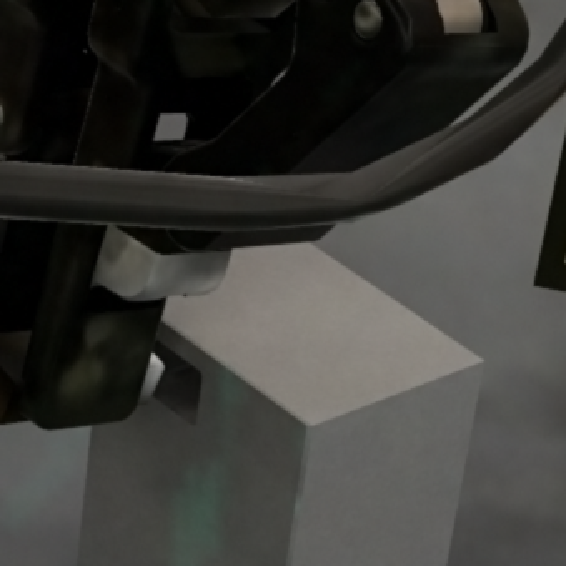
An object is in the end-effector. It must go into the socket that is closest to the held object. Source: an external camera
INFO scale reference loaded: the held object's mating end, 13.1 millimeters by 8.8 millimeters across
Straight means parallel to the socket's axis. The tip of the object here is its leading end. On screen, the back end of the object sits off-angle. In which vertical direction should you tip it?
Down
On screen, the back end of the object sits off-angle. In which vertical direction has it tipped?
Up
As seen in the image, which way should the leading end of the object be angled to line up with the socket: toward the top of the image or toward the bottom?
top
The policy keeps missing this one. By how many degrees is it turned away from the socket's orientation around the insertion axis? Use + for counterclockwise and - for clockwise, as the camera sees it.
-10°
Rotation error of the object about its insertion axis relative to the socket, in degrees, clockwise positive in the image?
+10
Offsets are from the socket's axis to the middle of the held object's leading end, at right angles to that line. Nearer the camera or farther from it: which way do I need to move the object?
Nearer the camera.
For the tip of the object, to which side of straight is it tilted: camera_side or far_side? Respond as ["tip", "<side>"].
["tip", "far_side"]
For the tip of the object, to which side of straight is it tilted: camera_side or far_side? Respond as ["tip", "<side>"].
["tip", "far_side"]
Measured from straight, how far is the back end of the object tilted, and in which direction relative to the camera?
7°, toward the camera
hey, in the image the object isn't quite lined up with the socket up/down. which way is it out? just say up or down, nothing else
up
